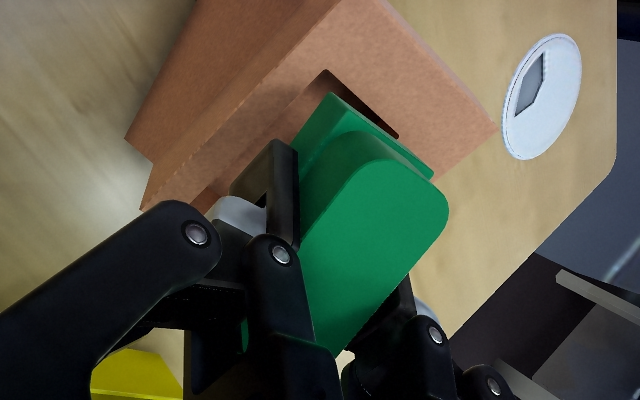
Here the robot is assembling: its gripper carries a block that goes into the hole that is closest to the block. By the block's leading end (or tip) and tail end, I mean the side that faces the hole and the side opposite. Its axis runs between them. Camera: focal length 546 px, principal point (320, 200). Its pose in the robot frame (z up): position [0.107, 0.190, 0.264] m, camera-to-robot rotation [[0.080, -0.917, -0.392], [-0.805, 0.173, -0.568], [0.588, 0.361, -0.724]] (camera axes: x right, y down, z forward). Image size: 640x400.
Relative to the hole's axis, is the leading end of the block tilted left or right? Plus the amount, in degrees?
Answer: Left, 9.0 deg
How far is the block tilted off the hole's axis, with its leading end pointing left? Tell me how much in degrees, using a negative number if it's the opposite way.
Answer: 9.0
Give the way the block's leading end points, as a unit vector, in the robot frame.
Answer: [0.01, -0.39, -0.92]
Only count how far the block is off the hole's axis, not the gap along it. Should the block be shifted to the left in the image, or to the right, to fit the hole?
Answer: It should be shifted to the left.
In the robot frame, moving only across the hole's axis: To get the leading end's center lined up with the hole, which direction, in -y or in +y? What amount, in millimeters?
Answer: +y, 3 mm
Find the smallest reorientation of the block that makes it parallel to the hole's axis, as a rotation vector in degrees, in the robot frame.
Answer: [-7, -10, 4]
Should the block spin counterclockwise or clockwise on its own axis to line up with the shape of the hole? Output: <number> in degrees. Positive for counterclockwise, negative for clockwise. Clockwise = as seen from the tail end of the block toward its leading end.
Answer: -5.1
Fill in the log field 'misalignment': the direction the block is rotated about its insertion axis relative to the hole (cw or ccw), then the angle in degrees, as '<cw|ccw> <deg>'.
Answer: ccw 5.1
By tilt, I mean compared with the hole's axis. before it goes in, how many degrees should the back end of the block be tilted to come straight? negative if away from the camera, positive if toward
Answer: -10.1°
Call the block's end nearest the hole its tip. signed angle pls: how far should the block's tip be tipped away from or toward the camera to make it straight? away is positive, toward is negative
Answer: -10.1°
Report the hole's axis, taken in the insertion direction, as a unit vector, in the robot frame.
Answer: [0.21, -0.50, -0.84]
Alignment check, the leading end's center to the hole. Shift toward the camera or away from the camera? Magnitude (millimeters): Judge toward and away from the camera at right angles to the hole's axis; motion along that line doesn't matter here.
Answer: 0 mm
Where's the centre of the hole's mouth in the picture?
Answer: (291, 171)
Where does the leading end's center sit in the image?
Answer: (305, 207)
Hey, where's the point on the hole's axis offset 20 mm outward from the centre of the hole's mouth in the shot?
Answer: (293, 208)
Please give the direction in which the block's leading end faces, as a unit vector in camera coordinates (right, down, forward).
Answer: [-0.22, -0.41, 0.88]
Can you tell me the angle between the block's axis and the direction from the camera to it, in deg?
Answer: 28.0 deg
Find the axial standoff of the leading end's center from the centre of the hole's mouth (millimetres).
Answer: 19 mm
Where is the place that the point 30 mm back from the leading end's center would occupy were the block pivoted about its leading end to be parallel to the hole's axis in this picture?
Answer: (312, 278)
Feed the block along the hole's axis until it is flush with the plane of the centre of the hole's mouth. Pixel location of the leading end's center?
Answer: (301, 171)
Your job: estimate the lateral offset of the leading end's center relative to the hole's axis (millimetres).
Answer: 3 mm
